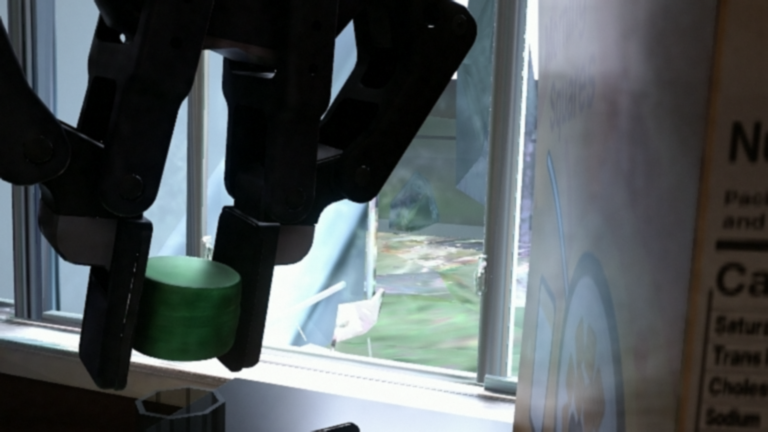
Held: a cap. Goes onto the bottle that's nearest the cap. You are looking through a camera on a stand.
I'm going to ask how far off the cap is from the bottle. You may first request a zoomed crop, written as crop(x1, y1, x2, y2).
crop(50, 182, 300, 432)
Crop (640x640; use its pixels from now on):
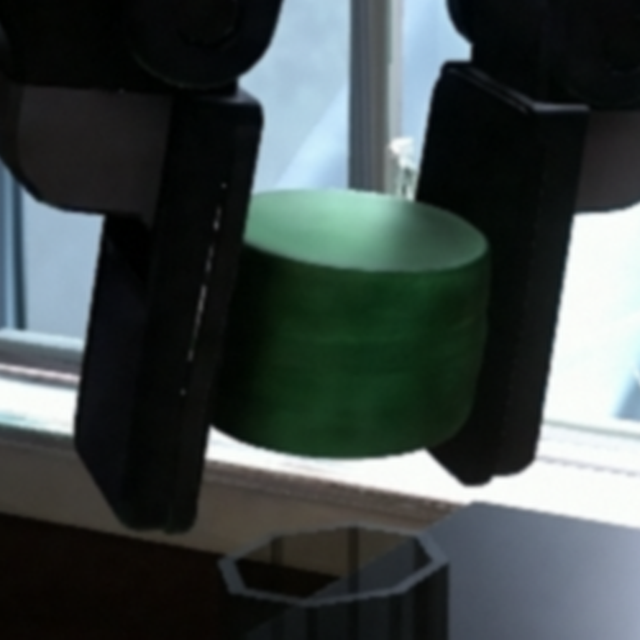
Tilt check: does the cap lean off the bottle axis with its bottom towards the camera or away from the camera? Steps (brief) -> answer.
If it were straight, the cap would be seen about 74° from end-on
It's seen about 66° from end-on
Its upper end leans 74 - 66 = 8° towards the camera, so its bottom points away from the camera
Final answer: Away
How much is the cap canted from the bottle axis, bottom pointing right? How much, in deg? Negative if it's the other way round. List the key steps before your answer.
Bottom at (329, 405)
10 mm back along its center line: (343, 304)
If it were straight, that would be at (330, 299)
The difference has a component of 13.1 px right
At about 11.33 px/mm, that's 13.1 / 11.33 = 1.2 mm
Its upper end leans asin(1.2 / 10) = 7° that way, so its bottom points left
Final answer: -7
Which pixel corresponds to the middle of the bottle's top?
(334, 560)
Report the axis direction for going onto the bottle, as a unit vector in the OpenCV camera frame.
[-0.04, 0.99, 0.11]
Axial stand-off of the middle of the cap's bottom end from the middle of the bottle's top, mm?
15.0 mm
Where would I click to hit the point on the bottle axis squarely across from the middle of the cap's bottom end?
(335, 405)
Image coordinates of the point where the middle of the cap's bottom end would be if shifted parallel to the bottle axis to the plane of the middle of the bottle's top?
(329, 561)
